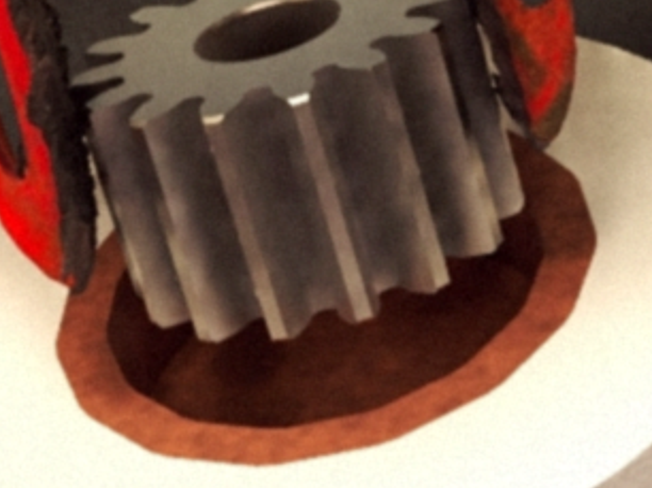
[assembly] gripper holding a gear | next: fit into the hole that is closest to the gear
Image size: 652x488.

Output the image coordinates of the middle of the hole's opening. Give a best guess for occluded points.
(324,277)

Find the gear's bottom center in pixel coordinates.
(331,241)

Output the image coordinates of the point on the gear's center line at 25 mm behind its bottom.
(267,30)

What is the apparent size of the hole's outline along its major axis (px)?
448 px

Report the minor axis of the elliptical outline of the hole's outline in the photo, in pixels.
263 px

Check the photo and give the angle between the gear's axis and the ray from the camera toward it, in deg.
65 deg

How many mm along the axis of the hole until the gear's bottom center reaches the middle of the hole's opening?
5.0 mm

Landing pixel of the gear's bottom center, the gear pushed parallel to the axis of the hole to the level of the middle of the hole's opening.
(341,278)

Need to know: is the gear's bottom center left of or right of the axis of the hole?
right

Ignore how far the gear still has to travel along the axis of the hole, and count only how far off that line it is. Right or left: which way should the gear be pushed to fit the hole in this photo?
It should be pushed to the left.

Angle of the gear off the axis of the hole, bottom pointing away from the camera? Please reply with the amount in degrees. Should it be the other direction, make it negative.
-11

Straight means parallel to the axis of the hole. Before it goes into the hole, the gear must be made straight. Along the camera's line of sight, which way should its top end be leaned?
Toward the camera

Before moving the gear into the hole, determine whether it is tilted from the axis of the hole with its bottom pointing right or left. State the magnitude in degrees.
0 deg

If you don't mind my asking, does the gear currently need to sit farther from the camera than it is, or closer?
farther
